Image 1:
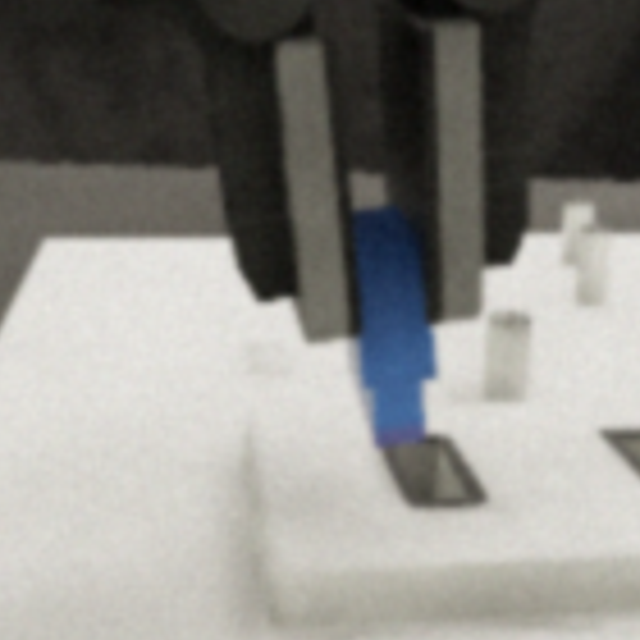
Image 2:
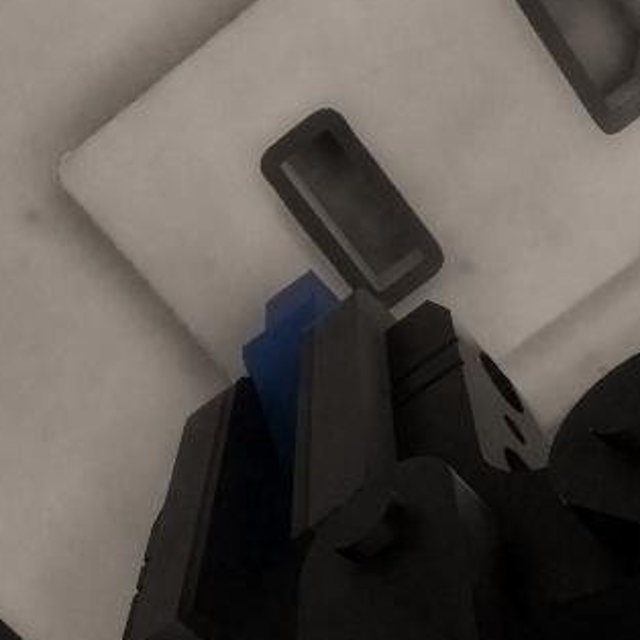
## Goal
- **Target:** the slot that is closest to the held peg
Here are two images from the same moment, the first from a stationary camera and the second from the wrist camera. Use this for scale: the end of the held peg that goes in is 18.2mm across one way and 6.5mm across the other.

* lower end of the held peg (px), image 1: (385, 402)
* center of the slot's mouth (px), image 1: (429, 468)
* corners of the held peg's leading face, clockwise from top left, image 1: (348, 368), (393, 362), (425, 440), (375, 448)
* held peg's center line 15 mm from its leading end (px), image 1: (379, 305)
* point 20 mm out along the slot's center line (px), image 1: (435, 335)
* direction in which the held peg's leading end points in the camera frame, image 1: [0.08, 0.91, 0.41]
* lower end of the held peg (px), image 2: (341, 341)
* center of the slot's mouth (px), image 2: (353, 213)
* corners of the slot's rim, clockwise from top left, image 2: (277, 166), (327, 126), (427, 258), (378, 295)
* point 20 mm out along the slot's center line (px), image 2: (354, 242)
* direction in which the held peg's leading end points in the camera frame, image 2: [-0.14, -0.59, 0.79]
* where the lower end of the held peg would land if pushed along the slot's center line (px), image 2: (342, 313)
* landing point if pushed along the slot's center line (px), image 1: (381, 498)

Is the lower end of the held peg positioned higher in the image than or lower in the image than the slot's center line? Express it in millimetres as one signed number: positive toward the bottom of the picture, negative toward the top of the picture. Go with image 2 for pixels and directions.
12

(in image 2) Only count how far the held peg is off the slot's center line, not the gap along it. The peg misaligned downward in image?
Yes

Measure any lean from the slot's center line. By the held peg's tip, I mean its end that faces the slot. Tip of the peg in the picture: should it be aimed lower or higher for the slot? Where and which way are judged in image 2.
lower

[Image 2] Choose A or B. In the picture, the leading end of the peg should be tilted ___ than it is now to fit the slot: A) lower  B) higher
A

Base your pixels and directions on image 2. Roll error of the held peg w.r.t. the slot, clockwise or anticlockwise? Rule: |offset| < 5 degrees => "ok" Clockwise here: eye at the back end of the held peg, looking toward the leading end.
ok

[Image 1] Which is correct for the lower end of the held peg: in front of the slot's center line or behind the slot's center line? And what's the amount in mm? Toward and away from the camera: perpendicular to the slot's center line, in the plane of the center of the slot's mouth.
10 mm in front

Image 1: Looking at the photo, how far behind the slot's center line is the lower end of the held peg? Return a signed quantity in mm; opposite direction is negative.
-10
